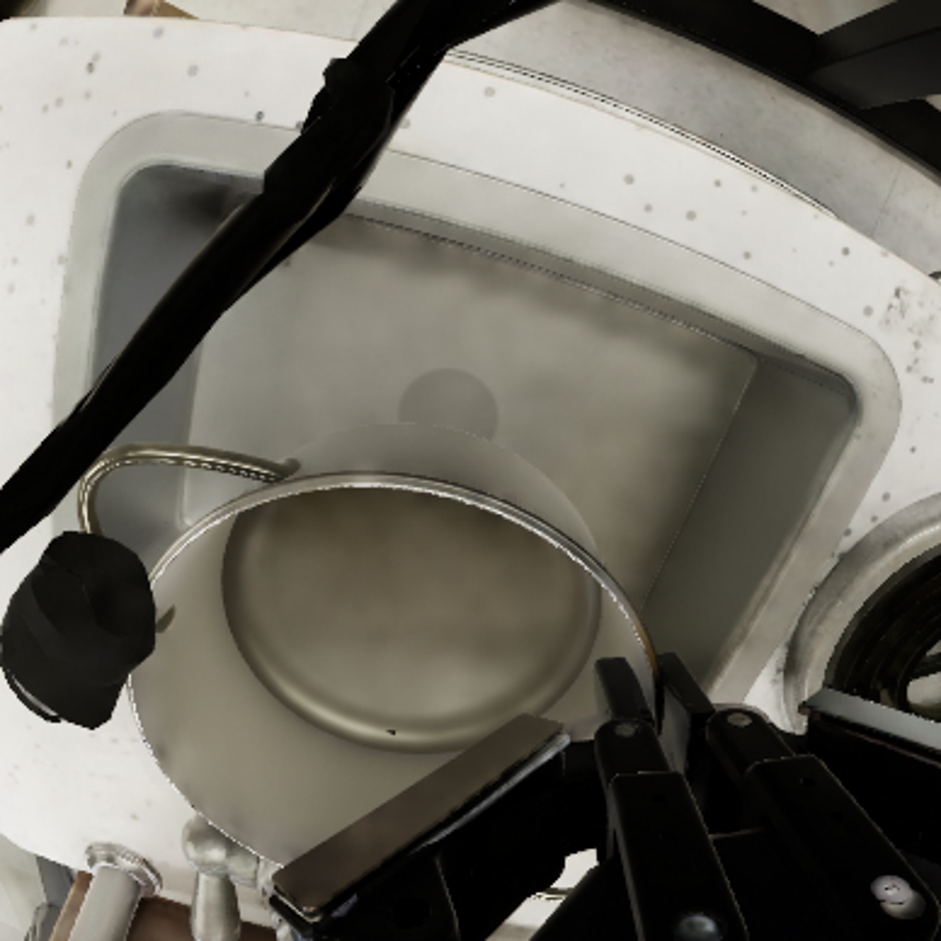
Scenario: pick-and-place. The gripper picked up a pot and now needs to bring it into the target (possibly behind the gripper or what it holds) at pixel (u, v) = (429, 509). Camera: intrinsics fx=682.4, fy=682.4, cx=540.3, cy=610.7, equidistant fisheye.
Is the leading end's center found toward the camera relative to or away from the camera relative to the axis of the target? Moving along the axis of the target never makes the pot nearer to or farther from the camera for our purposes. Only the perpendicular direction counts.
away
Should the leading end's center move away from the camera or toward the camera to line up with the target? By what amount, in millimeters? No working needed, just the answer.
28 mm toward
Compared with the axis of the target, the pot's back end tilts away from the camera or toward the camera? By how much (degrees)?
0°
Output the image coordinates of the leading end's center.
[409, 600]
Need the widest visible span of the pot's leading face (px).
334
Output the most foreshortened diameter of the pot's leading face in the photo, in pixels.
287
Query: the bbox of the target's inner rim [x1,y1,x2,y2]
[88, 158, 875, 770]
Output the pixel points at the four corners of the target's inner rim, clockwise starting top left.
[124, 158], [875, 393], [662, 770], [88, 626]
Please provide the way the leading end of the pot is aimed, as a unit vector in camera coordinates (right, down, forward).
[-0.06, -0.54, 0.84]
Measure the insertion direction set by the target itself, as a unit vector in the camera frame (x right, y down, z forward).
[-0.05, -0.54, 0.84]
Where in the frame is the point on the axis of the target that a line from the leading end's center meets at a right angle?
[427, 519]
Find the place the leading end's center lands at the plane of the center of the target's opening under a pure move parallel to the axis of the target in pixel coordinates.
[412, 588]
